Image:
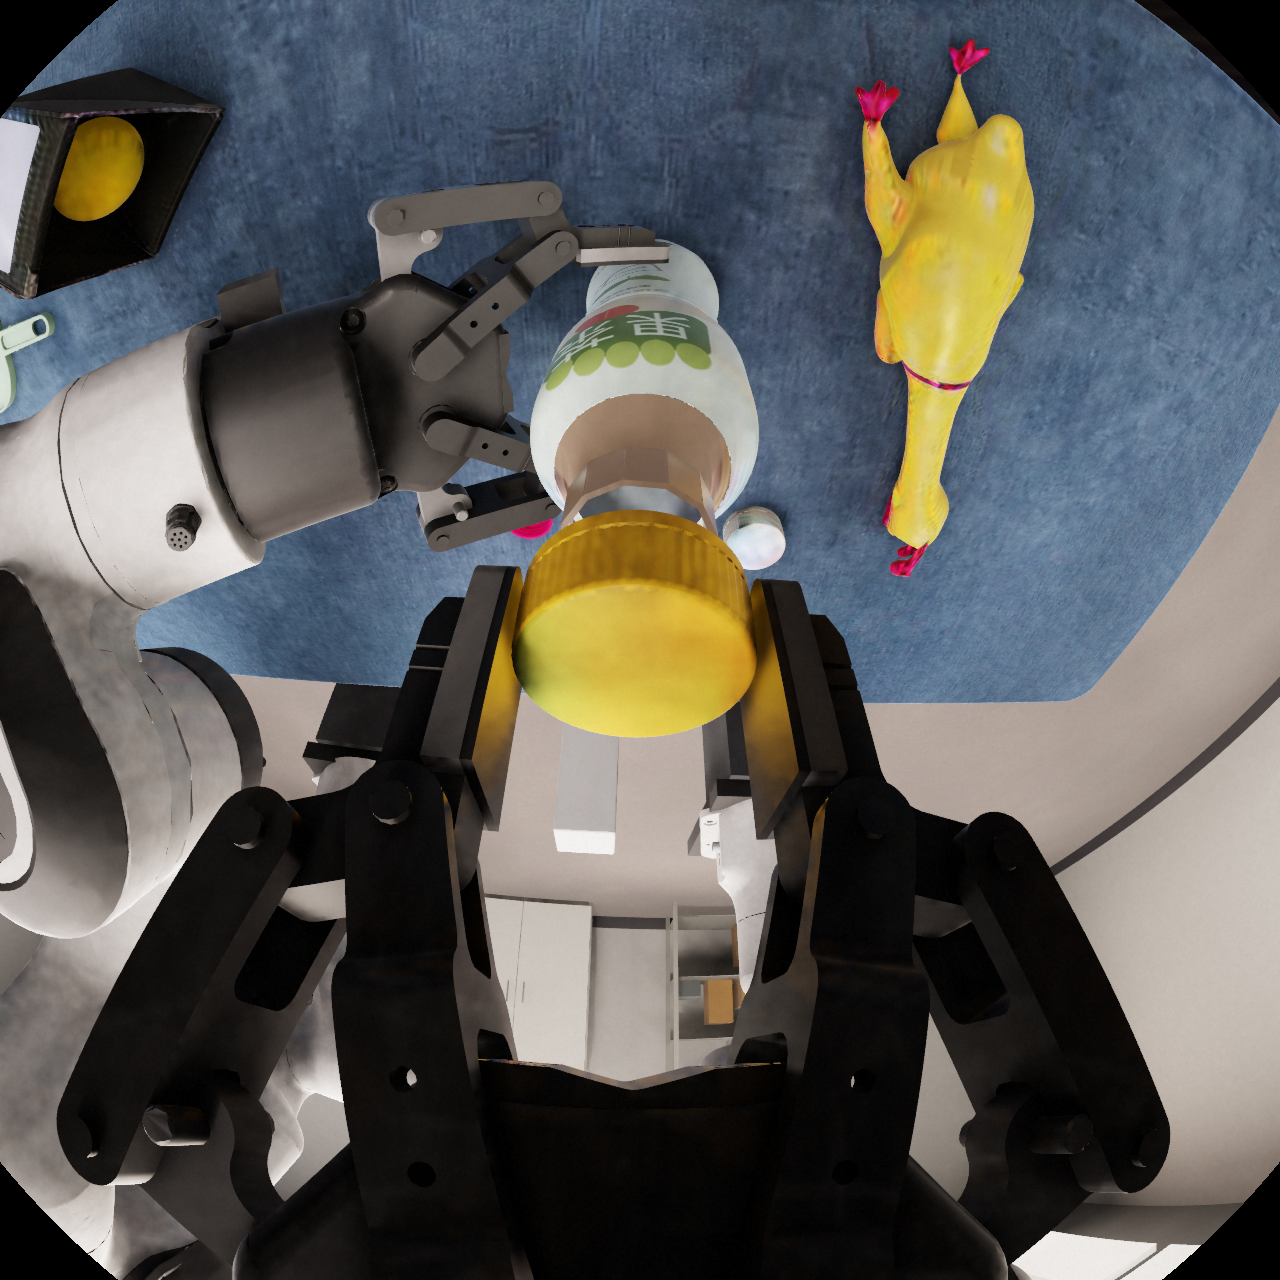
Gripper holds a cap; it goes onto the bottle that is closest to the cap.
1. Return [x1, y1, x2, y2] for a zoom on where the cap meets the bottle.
[370, 300, 800, 730]
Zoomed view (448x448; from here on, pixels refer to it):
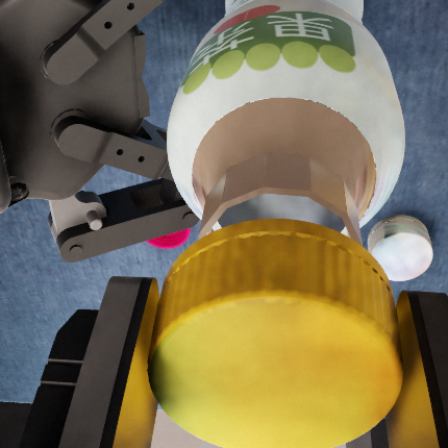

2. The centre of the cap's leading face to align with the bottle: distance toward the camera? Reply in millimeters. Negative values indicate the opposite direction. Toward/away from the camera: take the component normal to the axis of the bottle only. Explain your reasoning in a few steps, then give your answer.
Leading end at [277, 312], bottle at [279, 256]
Gap along the axis ≈ 22.7 mm
Pushed straight on, it lands at [279, 231]
Its miss has a component of 25.3 px toward the camera
Scale that way ≈ 3.94 px/mm
Offset = 25.3 / 3.94 = 6.4 mm
Answer: -6.4
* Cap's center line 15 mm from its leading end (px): [275, 381]
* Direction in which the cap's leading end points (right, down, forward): [0.01, -0.75, 0.66]
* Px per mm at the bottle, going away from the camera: 3.8
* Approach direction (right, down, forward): [0.01, -0.75, 0.66]
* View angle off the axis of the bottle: 39°
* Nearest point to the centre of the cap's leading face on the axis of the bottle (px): [277, 338]
